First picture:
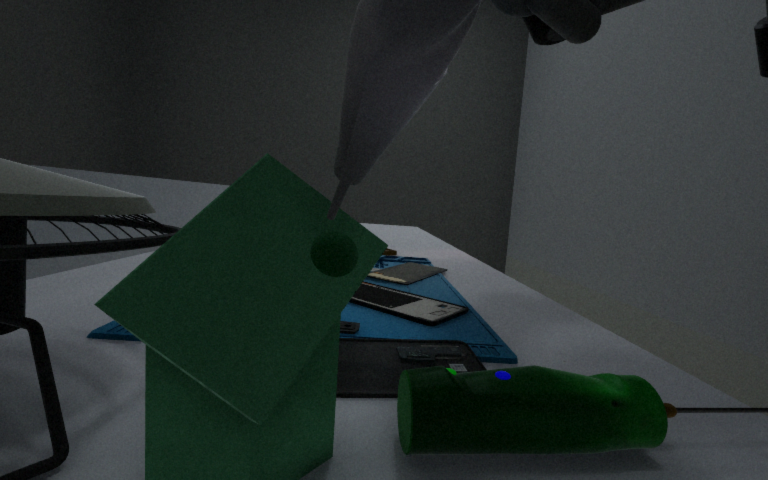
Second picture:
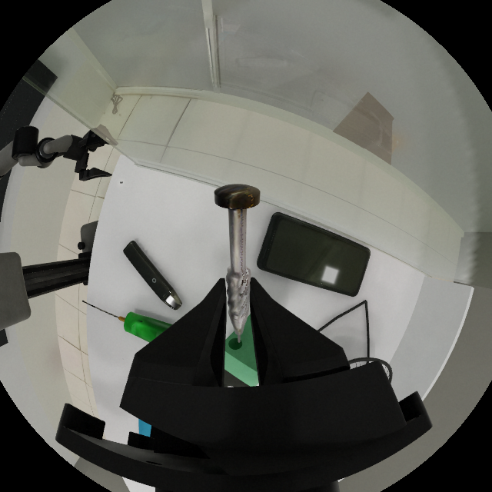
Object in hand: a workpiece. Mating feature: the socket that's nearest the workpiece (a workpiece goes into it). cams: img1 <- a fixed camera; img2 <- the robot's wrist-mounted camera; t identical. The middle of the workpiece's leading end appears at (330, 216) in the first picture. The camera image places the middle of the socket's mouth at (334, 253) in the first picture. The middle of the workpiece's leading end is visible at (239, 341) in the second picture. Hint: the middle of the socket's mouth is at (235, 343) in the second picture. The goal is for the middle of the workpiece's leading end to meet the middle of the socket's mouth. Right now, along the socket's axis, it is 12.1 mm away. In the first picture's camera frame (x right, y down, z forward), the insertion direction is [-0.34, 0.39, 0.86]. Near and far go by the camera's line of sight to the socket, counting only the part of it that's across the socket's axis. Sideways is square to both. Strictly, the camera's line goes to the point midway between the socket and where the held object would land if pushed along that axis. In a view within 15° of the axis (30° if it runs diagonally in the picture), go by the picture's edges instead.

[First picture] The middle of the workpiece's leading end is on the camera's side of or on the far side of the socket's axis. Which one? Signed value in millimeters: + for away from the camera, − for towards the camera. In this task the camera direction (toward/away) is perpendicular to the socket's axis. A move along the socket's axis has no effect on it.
2.2
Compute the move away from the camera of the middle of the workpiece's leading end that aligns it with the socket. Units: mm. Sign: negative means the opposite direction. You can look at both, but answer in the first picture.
-2.2
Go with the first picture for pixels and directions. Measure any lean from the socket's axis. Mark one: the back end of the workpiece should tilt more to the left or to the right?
right
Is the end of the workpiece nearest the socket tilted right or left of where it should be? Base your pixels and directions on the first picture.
right
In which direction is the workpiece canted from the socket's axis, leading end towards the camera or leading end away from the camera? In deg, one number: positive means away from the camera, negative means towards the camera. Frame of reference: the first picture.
-3
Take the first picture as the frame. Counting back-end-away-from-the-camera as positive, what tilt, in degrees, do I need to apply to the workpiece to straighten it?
-3 degrees
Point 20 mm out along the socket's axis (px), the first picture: (356, 220)
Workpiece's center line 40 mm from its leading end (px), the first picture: (387, 80)
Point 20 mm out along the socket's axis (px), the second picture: (234, 332)
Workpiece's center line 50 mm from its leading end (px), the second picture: (238, 307)
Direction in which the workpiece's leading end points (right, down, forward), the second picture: [-0.02, 0.82, 0.58]
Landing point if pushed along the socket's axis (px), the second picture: (239, 348)
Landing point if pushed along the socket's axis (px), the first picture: (320, 236)
